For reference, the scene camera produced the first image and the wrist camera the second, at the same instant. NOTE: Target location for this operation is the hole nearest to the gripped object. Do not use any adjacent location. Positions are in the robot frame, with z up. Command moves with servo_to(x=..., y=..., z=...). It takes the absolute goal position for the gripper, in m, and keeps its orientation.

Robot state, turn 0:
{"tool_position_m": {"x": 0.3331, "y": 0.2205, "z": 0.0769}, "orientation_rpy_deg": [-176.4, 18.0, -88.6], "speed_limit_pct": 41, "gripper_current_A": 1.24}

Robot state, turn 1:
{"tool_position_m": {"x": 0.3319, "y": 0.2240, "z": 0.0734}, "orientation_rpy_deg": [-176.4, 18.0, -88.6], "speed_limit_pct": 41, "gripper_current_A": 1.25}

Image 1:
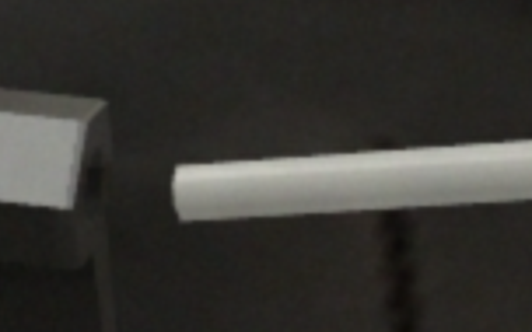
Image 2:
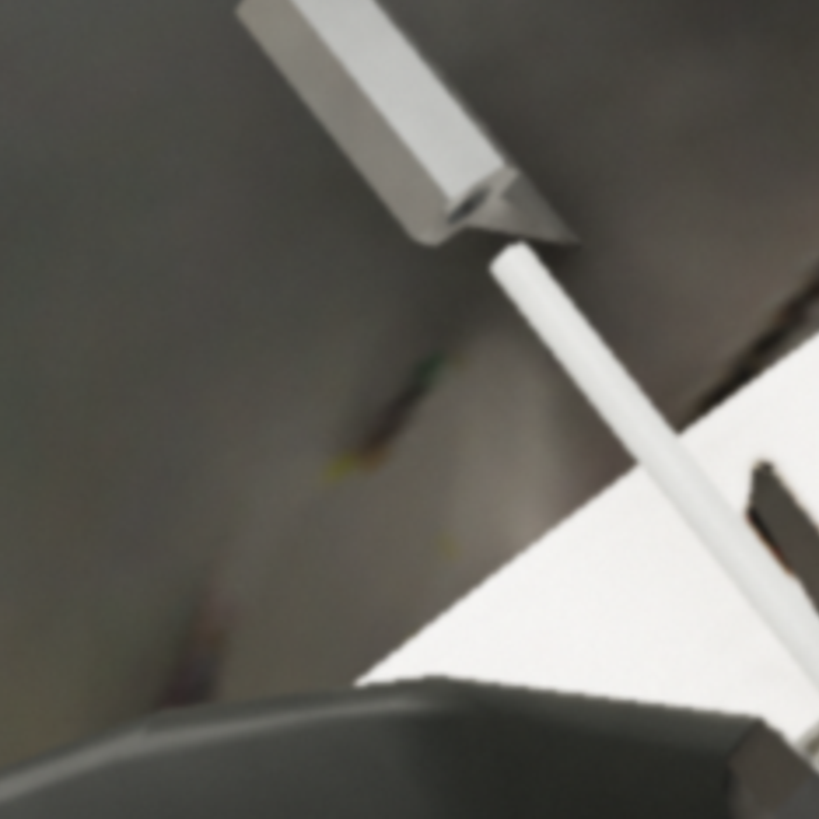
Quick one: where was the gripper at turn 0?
{"x": 0.3331, "y": 0.2205, "z": 0.0769}
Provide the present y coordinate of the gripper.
0.2240 m
